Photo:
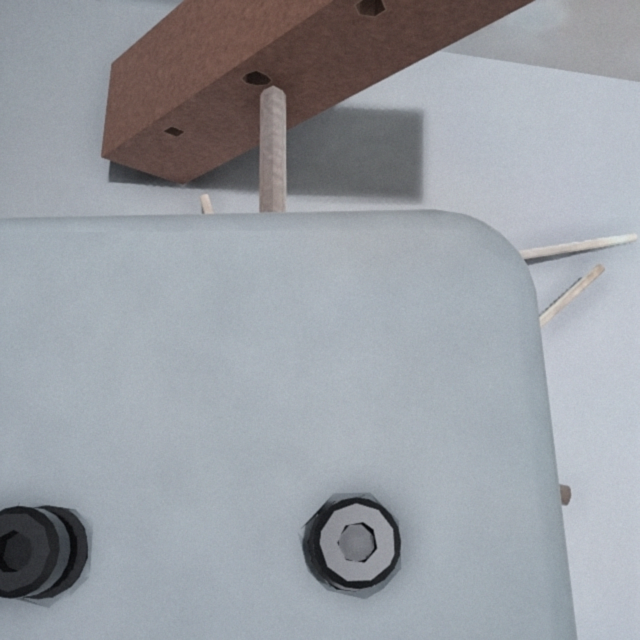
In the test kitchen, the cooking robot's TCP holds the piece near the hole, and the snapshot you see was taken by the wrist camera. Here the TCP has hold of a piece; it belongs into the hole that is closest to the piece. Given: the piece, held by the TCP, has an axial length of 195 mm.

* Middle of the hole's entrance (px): (256, 79)
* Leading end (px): (273, 94)
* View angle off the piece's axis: 52.1 deg
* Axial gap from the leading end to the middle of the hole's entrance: 3.6 mm
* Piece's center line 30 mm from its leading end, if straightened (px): (266, 194)
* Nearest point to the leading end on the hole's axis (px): (255, 91)
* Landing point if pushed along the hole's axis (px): (273, 83)
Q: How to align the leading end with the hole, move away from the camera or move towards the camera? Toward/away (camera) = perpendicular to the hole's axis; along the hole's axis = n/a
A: Towards
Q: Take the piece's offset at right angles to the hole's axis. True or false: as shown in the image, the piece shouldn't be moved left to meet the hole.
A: False
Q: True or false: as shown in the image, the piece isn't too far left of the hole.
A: True
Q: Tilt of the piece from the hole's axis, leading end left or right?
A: Left
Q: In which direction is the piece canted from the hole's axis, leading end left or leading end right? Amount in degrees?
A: Left, 2.8 deg
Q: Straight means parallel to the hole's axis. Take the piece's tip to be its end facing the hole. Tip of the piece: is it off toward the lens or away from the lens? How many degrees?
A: Away from the lens, 8.9°
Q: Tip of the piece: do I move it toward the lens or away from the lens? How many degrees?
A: Toward the lens, 8.9°
